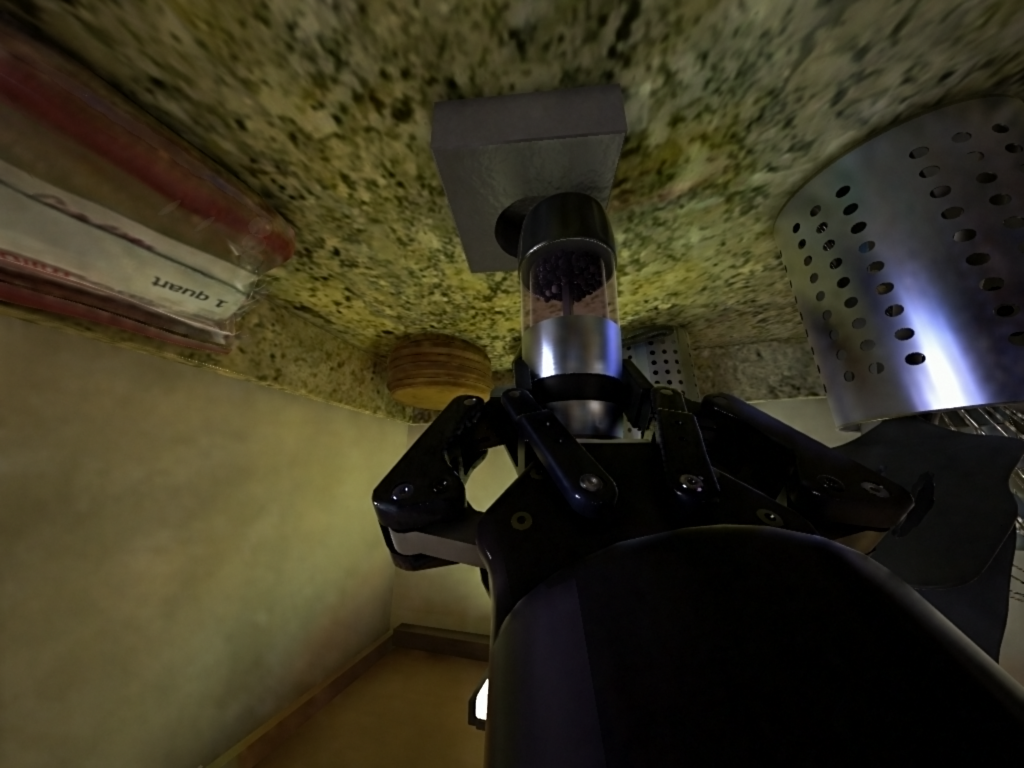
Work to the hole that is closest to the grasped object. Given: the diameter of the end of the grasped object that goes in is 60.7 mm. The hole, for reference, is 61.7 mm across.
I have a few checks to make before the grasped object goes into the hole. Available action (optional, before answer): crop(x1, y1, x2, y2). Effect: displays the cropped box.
crop(290, 10, 780, 500)
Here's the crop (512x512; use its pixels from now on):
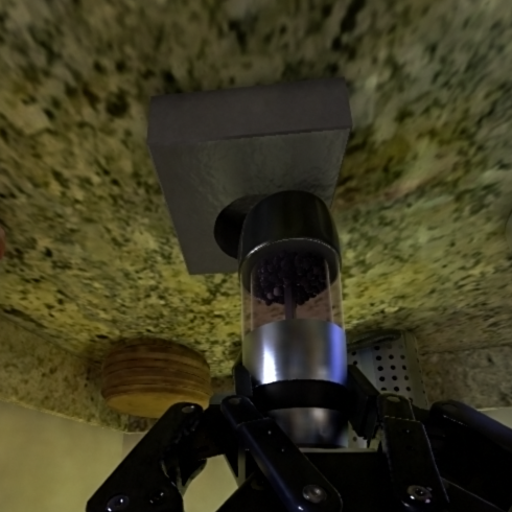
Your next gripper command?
Move the grasped object 19.3 mm left and 19.1 mm away from the camera. Then guide it straight in.
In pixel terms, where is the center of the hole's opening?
[257, 232]
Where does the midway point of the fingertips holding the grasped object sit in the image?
[292, 379]
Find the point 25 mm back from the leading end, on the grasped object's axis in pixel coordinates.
[287, 260]
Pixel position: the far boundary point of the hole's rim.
[260, 261]
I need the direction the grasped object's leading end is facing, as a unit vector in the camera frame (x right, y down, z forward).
[0.01, -0.96, 0.29]
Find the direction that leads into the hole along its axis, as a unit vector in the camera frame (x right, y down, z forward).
[-0.01, -0.96, 0.29]
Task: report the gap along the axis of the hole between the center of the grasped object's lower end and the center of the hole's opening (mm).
17.1 mm
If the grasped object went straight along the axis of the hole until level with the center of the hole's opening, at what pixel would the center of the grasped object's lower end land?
[284, 205]
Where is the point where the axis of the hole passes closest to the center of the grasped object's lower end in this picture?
[257, 252]
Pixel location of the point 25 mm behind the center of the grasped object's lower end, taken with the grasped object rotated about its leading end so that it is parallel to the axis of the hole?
[288, 260]
